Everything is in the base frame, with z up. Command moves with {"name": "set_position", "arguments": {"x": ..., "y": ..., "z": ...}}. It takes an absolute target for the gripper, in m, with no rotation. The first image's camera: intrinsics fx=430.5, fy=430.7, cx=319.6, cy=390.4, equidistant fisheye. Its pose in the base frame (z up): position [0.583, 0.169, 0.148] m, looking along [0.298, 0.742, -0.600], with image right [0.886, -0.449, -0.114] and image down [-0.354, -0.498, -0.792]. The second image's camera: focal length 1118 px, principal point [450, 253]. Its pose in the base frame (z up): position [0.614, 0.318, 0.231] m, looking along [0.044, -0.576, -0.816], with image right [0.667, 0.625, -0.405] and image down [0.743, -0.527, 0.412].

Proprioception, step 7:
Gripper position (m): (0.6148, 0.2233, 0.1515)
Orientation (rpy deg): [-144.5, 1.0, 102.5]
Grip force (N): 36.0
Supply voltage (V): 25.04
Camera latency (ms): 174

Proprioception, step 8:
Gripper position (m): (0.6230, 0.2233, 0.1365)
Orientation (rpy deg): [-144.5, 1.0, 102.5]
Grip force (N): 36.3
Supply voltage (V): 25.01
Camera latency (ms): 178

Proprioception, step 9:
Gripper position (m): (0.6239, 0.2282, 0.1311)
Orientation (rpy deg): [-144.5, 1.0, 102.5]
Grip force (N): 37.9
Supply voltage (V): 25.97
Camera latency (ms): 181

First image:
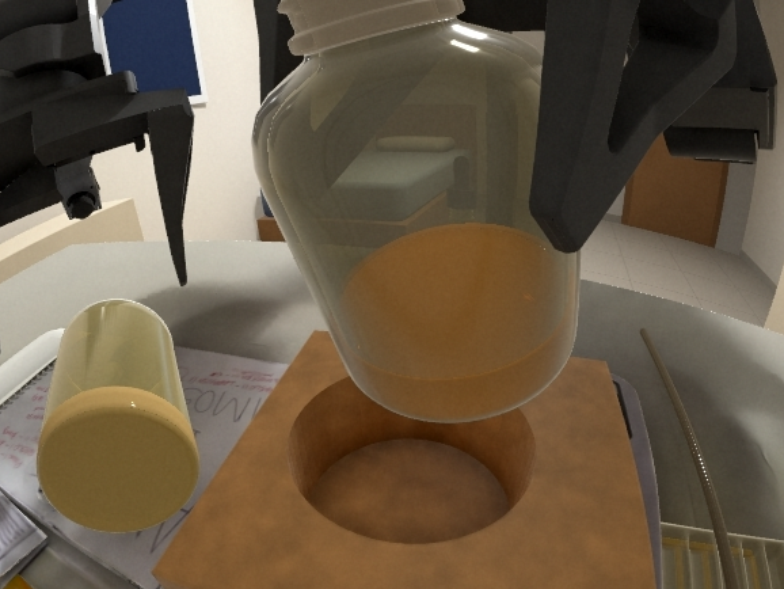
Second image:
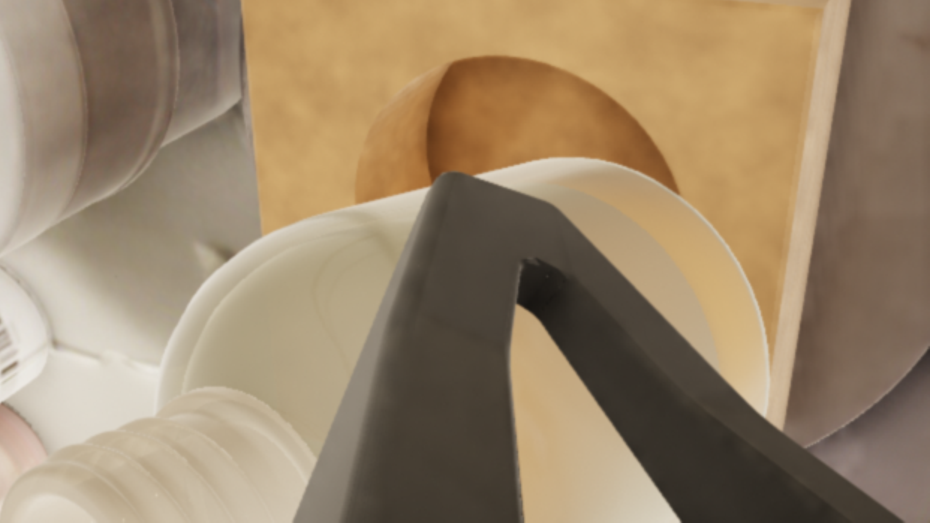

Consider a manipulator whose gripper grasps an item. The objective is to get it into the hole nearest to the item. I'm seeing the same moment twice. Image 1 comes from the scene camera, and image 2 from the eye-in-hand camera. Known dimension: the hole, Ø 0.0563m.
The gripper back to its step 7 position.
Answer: {"name": "set_position", "arguments": {"x": 0.6148, "y": 0.2233, "z": 0.1515}}

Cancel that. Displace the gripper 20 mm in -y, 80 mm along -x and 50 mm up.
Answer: {"name": "set_position", "arguments": {"x": 0.5439, "y": 0.2082, "z": 0.1811}}

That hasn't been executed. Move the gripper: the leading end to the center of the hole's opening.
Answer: {"name": "set_position", "arguments": {"x": 0.6048, "y": 0.2203, "z": 0.1148}}
